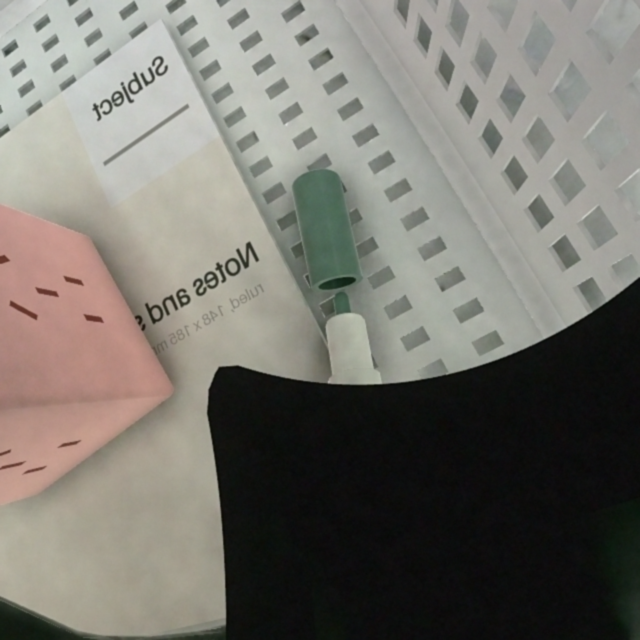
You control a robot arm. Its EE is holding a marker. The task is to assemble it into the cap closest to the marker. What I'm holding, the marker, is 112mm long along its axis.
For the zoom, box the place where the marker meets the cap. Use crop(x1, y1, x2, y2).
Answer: crop(250, 210, 430, 390)
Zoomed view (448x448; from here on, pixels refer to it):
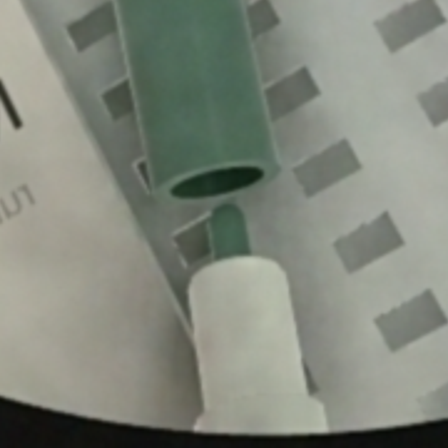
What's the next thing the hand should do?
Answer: Tilt the marker's rear end 2° right and 16° farther from the camera, pivoting on its leading end. Shift the marker 0.0023 m farther from the camera. Then push it straight in.
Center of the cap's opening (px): (217, 182)
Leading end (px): (224, 208)
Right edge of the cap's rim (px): (265, 172)
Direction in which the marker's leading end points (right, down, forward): [-0.12, -0.88, 0.46]
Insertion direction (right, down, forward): [-0.19, -0.96, 0.20]
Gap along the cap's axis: 0.0034 m
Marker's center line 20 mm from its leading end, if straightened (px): (265, 398)
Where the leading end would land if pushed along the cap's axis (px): (217, 176)
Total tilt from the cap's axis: 16°
